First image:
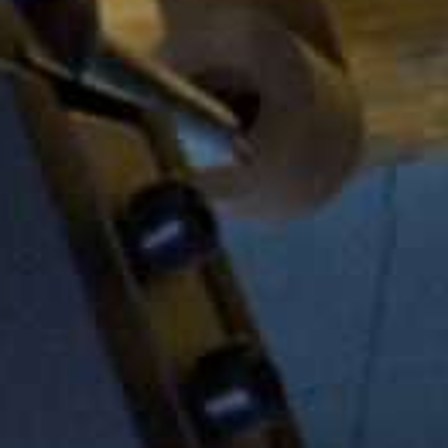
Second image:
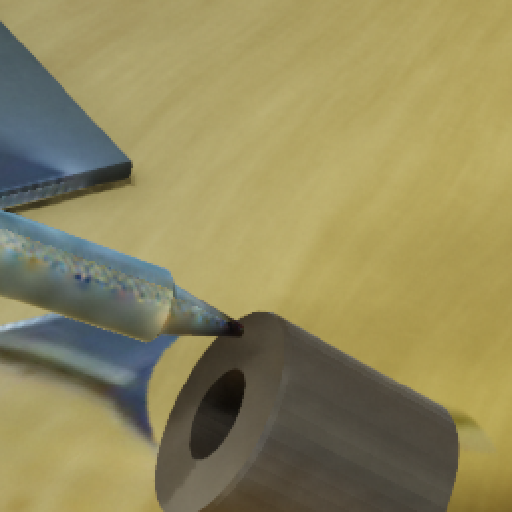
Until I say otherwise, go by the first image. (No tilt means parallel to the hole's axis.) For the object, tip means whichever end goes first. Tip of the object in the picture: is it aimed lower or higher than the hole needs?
lower

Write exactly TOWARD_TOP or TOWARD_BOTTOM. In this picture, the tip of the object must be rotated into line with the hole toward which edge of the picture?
TOWARD_TOP

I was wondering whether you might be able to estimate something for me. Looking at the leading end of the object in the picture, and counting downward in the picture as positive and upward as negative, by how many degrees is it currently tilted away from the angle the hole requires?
+7.4°

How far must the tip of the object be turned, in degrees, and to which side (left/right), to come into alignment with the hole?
9.0 degrees, left

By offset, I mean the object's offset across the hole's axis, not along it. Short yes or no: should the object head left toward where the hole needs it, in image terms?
Yes

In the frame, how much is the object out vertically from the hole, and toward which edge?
7.4 mm, toward the bottom edge
